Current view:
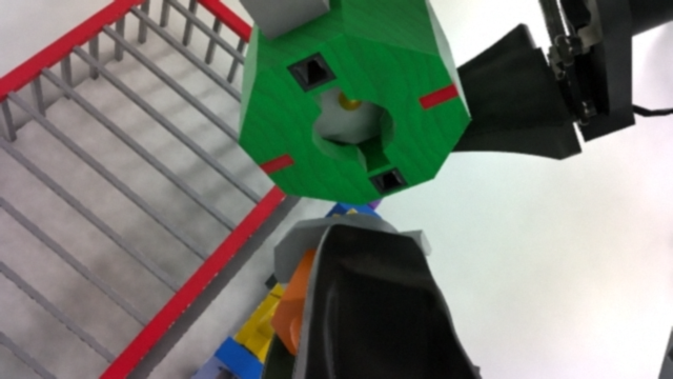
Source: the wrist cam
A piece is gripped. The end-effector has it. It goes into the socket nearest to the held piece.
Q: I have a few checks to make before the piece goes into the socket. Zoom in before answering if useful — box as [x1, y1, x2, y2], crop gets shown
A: [220, 60, 500, 340]
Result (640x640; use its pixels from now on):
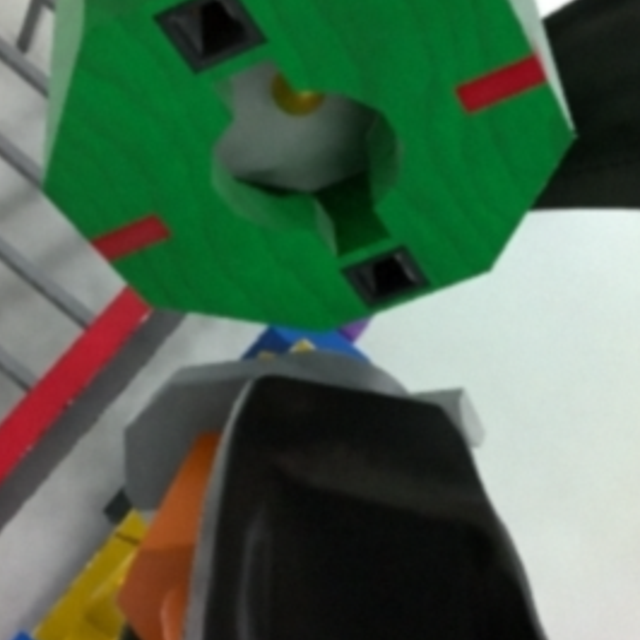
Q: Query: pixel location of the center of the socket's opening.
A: (306, 164)
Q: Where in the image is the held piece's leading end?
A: (338, 417)
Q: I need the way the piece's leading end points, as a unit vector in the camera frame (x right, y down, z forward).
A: [0.34, -0.62, 0.71]
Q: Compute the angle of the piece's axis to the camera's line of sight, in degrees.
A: 47.9°
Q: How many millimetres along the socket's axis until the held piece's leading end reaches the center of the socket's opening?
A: 39.8 mm
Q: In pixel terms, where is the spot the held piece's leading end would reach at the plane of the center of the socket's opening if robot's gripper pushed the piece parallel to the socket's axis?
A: (311, 176)
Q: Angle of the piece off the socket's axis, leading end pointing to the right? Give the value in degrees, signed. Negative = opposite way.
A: 22.2
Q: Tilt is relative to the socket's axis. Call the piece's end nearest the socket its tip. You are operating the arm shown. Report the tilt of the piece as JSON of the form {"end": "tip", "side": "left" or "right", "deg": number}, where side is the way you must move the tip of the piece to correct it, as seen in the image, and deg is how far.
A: {"end": "tip", "side": "left", "deg": 22.2}
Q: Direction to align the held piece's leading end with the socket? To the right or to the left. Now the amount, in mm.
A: Left, 0.5 mm
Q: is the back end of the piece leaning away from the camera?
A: no
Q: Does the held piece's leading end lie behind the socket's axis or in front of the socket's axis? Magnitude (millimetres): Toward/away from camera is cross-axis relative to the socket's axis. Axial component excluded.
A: Behind, 2.2 mm
